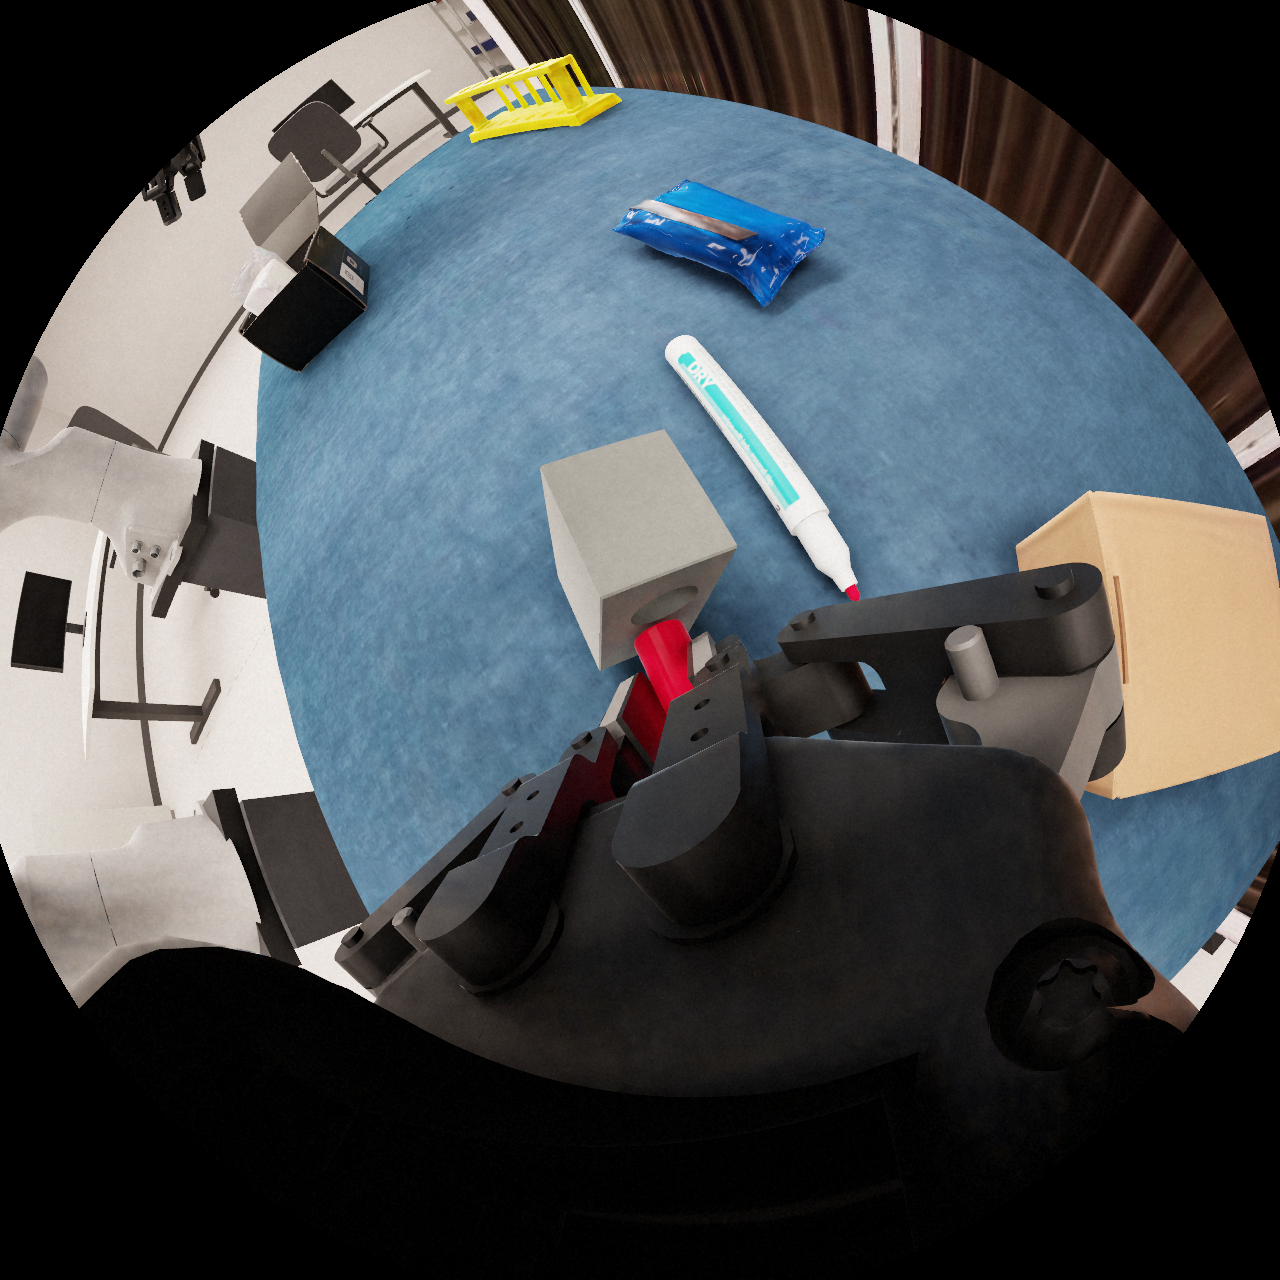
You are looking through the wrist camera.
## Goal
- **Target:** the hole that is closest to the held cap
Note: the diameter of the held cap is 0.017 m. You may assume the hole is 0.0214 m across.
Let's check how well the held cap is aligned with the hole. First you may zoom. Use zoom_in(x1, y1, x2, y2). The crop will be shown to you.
zoom_in(560, 540, 740, 720)
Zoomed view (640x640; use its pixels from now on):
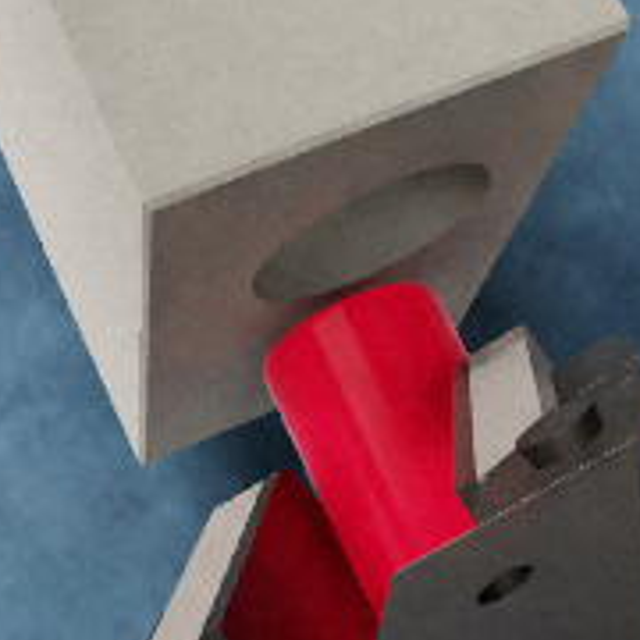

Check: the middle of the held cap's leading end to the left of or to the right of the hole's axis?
Left

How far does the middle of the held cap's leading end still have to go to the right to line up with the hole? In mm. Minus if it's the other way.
5.6

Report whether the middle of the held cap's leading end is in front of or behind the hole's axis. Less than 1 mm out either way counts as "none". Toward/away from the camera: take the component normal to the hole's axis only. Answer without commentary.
Behind

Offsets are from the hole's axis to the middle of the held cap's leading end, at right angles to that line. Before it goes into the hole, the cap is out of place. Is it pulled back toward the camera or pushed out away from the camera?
Pushed out

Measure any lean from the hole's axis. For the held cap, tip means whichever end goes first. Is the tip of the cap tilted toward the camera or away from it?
away

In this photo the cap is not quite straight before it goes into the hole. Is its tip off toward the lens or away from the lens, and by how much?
Away from the lens, 7°
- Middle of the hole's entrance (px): [373, 234]
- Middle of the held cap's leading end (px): [349, 334]
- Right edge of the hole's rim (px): [492, 175]
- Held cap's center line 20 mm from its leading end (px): [447, 533]
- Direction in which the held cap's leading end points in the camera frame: [-0.40, -0.84, 0.36]
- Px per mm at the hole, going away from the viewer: 3.5
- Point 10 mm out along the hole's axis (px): [428, 343]
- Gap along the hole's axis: 3.1 mm
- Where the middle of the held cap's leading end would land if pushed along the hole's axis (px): [334, 304]
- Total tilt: 7 degrees
